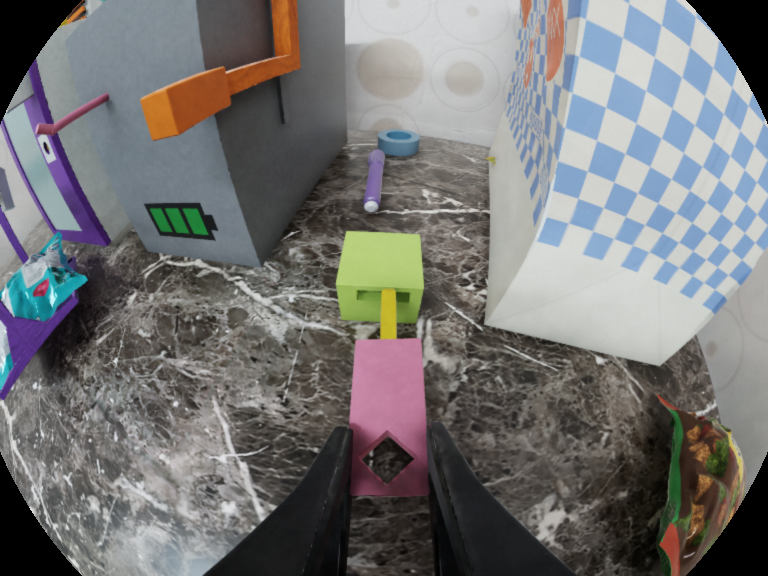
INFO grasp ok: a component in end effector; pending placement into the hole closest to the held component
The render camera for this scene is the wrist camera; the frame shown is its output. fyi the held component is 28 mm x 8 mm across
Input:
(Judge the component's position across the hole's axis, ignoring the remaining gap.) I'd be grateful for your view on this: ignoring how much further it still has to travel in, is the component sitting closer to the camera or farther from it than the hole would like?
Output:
closer
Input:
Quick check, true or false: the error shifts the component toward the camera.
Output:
True
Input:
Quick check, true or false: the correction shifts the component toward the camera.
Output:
False
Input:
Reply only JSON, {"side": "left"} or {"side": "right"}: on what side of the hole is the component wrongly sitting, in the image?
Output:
{"side": "right"}
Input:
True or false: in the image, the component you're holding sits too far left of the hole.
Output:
False
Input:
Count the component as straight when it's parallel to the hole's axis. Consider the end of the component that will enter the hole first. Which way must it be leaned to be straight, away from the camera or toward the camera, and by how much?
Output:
Toward the camera, 3°
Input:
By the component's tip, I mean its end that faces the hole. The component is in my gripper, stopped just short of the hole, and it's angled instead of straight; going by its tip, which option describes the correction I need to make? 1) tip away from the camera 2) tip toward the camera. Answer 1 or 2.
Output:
2
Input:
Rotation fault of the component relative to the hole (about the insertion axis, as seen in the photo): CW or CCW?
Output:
CCW
